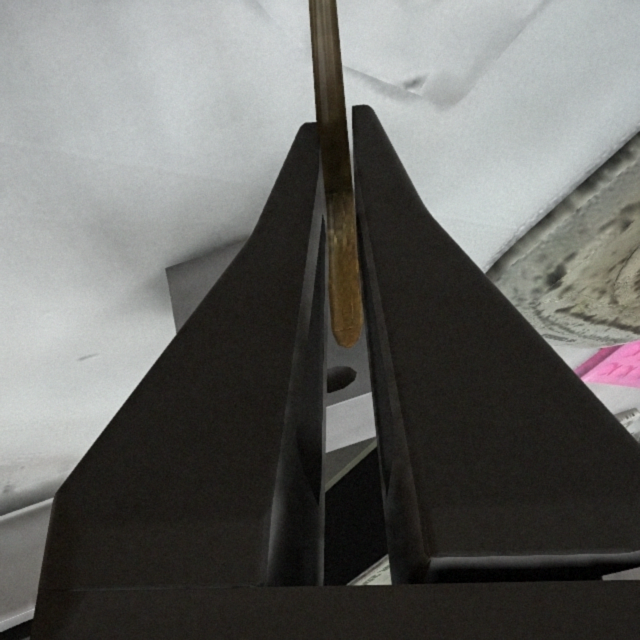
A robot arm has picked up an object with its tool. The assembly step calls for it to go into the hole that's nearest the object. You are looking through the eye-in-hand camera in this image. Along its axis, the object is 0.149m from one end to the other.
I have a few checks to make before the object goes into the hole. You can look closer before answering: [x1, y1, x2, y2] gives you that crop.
[280, 290, 420, 430]
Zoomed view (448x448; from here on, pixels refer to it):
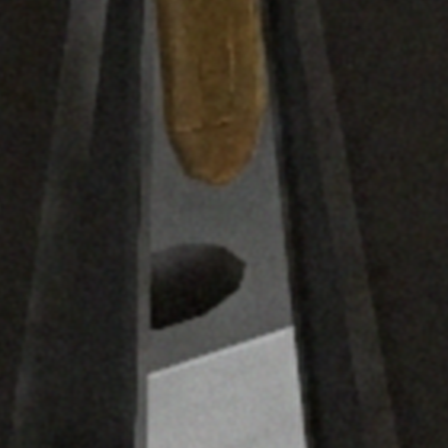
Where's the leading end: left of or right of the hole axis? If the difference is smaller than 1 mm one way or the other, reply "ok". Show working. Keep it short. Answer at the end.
Leading end at (219, 176), hole at (172, 285)
Gap along the axis ≈ 14.5 mm
Pushed straight in, it lands at (241, 257)
Its miss has a component of 75.1 px right
Scale that way ≈ 11.55 px/mm
Offset = 75.1 / 11.55 = 6.5 mm
Final answer: Right
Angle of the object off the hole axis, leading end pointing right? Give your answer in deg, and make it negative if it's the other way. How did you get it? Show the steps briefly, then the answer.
Leading end at (219, 176)
20 mm back along its center line: (209, 38)
If it were straight, that would be at (183, 43)
The difference has a component of 26.3 px right
At about 13.88 px/mm, that's 26.3 / 13.88 = 1.9 mm
Its back end leans asin(1.9 / 20) = 5° that way, so its leading end points left
Final answer: -5
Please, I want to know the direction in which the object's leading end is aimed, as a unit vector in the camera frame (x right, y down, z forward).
[0.08, 0.53, 0.84]
